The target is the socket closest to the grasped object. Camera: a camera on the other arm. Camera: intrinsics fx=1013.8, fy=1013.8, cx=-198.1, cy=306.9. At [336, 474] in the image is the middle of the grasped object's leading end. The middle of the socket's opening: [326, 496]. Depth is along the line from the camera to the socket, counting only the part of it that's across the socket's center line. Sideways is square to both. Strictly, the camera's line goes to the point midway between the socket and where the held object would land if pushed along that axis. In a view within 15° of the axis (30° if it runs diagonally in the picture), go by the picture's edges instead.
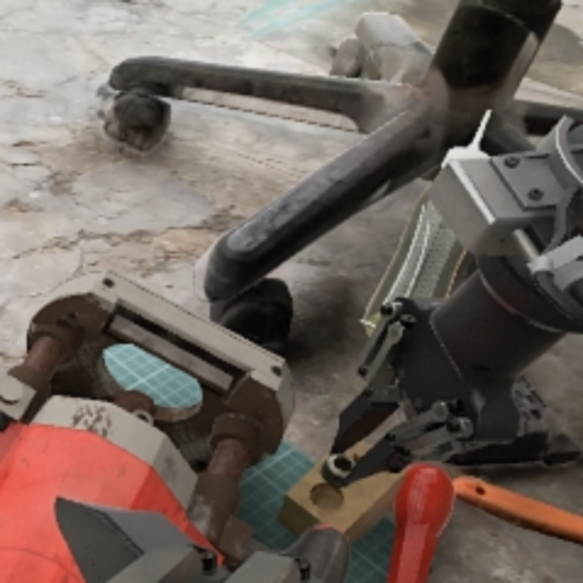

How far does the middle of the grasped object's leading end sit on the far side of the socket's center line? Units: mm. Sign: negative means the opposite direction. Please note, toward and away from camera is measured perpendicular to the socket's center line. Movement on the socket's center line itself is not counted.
1.7
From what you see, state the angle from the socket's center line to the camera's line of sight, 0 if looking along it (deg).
25
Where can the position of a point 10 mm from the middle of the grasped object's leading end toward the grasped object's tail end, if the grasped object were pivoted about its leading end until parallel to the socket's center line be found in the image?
[338, 467]
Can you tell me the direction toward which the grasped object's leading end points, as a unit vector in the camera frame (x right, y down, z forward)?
[0.10, 0.62, 0.78]
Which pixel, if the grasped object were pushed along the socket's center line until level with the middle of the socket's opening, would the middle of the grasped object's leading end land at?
[331, 495]
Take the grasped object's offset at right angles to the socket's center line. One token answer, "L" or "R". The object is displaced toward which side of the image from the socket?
R
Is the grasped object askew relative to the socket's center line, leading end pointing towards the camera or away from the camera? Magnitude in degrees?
Hard to tell from this view: probably between 25 degrees towards and 7 degrees away. A closer look or another angle would help.
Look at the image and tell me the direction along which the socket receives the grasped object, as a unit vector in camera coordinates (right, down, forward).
[0.30, 0.56, 0.77]
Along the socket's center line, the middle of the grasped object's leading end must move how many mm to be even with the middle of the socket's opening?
Unclear at this size: about 0 to 65 mm. A closer look would help.
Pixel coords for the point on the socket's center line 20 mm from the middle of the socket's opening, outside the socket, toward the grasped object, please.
[330, 483]
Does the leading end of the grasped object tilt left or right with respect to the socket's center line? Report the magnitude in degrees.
9 degrees left
